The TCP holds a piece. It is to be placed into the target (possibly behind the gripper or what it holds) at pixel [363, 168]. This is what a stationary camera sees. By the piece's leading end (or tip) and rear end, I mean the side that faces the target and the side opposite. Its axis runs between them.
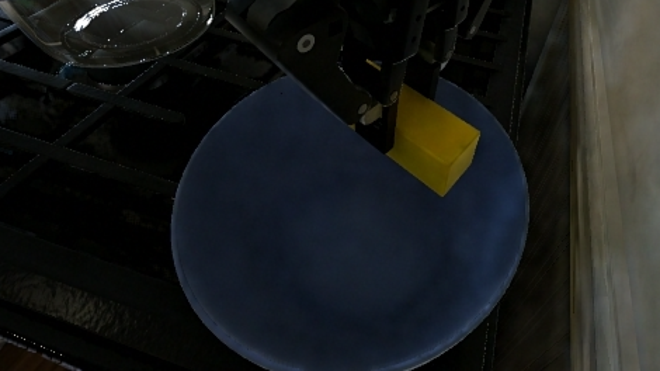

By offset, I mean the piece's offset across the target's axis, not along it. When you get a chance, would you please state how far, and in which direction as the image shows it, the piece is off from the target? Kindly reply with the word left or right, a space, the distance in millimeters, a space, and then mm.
right 17.3 mm
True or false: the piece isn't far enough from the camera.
False
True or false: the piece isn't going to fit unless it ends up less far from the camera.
True
